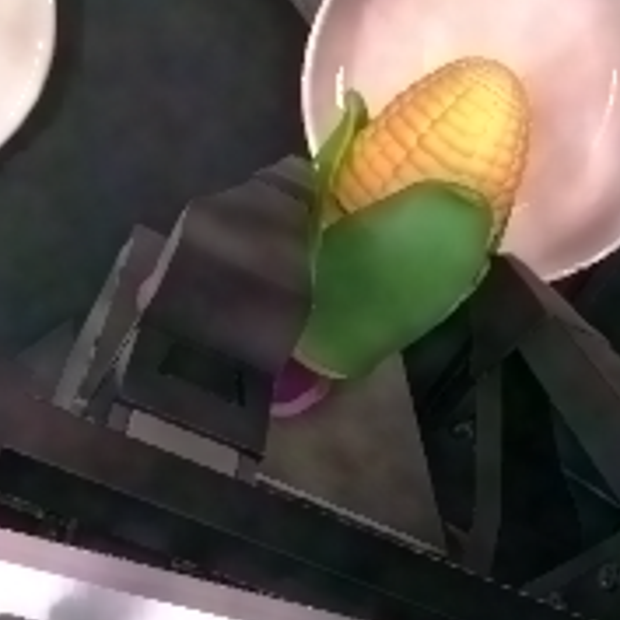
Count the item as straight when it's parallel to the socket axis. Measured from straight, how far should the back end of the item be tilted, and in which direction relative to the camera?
2.2°, away from the camera
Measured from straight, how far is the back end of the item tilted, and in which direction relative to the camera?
2.2°, toward the camera
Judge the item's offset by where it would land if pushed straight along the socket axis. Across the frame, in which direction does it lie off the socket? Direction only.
right
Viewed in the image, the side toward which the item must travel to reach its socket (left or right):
Left
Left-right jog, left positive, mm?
17.2 mm
